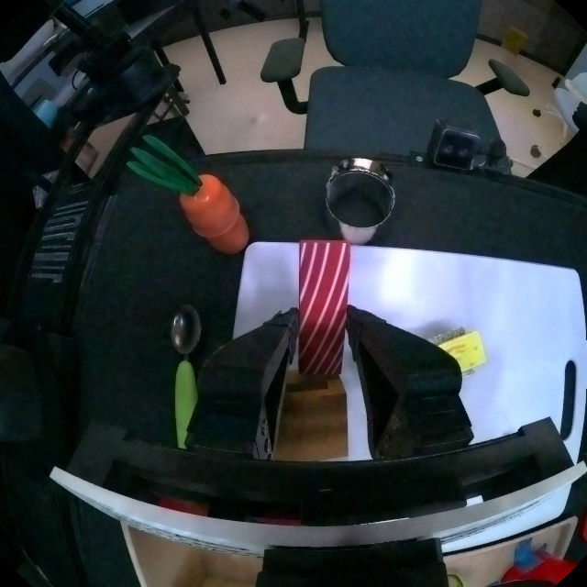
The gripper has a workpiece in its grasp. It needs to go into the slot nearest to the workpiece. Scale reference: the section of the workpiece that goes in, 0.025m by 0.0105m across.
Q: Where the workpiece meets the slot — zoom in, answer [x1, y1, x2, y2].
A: [190, 200, 400, 410]
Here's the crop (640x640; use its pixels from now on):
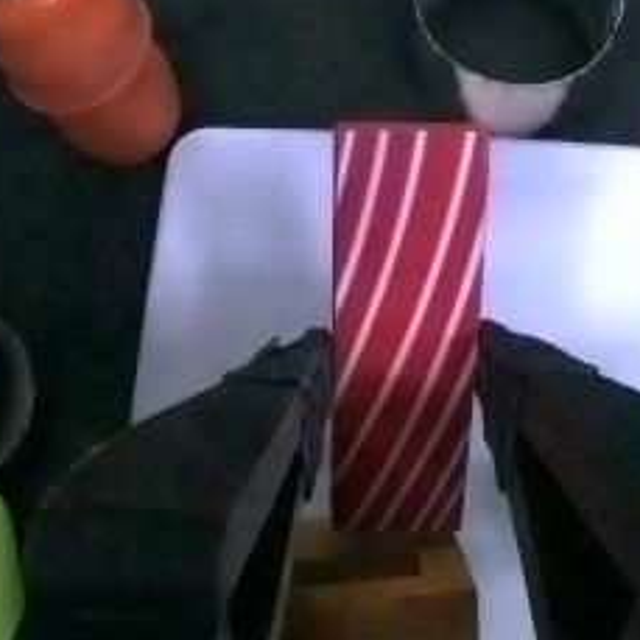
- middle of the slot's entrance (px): x=348, y=568
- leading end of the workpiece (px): x=394, y=519
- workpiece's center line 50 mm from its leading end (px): x=406, y=276
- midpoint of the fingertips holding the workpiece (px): x=403, y=333
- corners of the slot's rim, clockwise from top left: x=280, y=561, x=414, y=548, x=421, y=574, x=277, y=588
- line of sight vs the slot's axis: 64.5°
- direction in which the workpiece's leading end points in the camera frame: [0.00, 0.95, 0.32]
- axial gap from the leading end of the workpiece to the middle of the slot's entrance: 6 mm
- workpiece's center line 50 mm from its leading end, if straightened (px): x=371, y=265
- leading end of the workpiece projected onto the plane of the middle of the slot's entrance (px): x=396, y=547

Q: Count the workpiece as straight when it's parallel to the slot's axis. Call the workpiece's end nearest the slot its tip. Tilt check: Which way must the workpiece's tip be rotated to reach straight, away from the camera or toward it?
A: The tip must be rotated 12.9° toward the camera.

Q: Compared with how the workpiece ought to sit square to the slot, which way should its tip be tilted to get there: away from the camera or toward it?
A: Toward it

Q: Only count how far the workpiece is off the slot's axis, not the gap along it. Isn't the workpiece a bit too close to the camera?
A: No

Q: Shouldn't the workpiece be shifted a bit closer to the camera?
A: Yes

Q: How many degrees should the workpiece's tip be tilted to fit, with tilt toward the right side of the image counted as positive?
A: 6.4°

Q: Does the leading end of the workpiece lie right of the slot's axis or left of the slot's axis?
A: right

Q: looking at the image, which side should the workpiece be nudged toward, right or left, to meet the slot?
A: left

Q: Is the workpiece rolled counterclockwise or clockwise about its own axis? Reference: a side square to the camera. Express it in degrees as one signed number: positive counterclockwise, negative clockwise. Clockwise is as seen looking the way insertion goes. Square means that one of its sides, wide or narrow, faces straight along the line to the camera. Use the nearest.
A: 8.7
